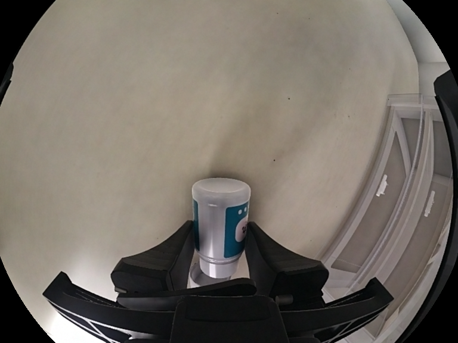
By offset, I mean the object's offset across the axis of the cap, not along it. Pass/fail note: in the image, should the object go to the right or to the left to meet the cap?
To the left
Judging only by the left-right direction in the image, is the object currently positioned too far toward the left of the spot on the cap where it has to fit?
No
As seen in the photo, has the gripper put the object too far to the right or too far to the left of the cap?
It has put it too far to the right.
